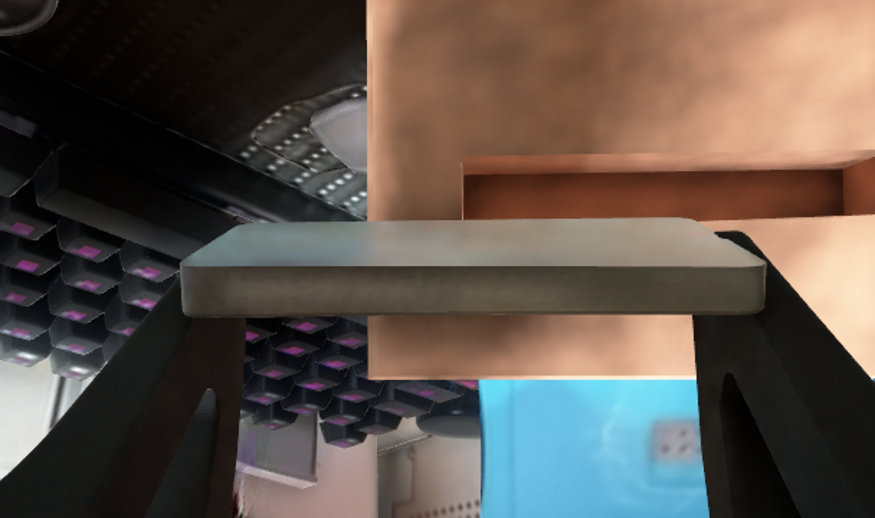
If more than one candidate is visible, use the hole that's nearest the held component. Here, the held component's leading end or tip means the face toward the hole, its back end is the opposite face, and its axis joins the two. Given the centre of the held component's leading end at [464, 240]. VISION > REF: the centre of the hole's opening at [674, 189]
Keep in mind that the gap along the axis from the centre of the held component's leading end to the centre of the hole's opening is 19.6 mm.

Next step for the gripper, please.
Tilt the held component's back end 14.3° up in the image, pivoting on its leading end. Shift the held component 30.0 mm right and 8.6 mm up in the image. Then guide it straight in.

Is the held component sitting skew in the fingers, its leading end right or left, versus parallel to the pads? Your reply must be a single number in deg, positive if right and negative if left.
0.5

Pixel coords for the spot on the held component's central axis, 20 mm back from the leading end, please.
[460, 273]

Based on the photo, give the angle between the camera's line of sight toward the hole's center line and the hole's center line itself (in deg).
14.1

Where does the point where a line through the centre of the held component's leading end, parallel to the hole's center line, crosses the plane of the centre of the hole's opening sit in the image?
[466, 250]

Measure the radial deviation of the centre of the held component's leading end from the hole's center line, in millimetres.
31.2
